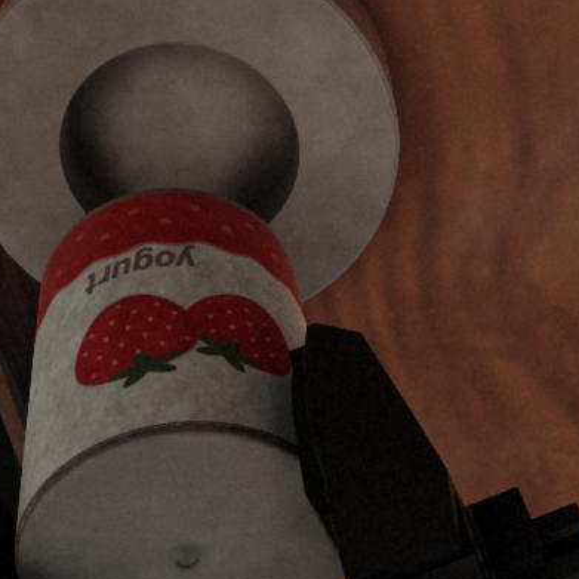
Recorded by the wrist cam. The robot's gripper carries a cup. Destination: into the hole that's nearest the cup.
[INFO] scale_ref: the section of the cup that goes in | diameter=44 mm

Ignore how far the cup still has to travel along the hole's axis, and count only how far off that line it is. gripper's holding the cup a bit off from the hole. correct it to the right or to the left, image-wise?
to the left
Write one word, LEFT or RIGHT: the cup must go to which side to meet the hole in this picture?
LEFT
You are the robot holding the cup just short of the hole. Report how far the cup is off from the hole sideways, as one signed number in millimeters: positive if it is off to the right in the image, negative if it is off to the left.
+2 mm
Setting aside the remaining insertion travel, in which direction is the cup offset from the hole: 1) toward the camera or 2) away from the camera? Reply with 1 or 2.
2
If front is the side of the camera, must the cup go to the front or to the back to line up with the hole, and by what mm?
To the front, 12 mm.
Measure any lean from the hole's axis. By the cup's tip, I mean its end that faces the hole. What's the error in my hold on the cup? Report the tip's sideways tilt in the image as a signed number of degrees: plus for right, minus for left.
-7°
